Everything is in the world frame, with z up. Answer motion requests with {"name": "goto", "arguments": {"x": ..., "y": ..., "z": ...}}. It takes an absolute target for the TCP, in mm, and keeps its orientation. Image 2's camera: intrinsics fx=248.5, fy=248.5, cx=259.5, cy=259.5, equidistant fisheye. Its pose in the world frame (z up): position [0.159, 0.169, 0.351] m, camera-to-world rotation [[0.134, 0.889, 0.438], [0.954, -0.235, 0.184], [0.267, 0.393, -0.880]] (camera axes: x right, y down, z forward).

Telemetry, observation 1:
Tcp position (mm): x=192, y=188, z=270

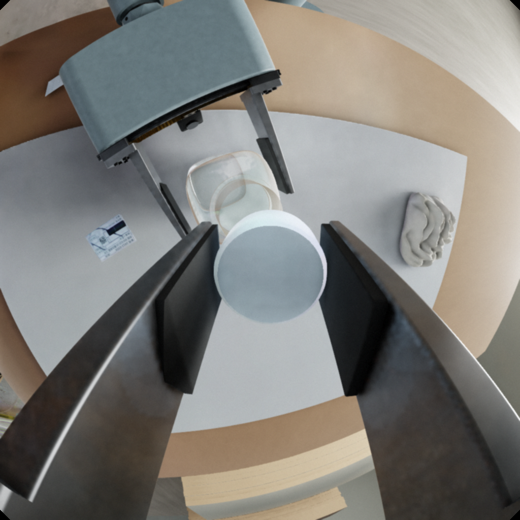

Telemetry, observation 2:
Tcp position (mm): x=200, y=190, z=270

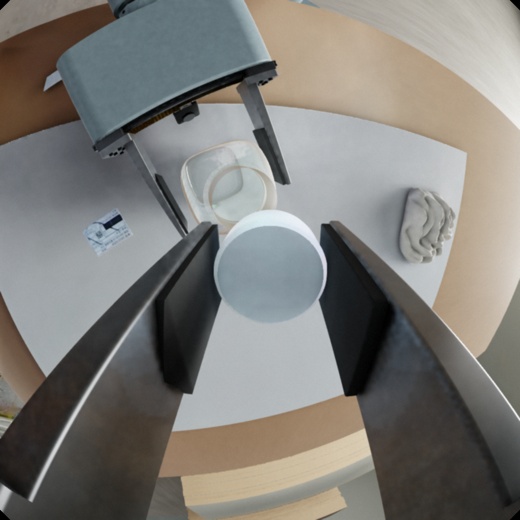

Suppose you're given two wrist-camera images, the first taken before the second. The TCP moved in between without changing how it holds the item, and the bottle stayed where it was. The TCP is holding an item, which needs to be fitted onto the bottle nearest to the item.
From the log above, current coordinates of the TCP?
x=200, y=190, z=270
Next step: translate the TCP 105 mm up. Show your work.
Now at x=200, y=190, z=270
Move by x=0, y=0, z=105
x: 200 + 0 = 200
y: 190 + 0 = 190
z: 270 + 105 = 375
=> {"name": "goto", "arguments": {"x": 200, "y": 190, "z": 375}}
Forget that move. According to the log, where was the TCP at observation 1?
x=192, y=188, z=270
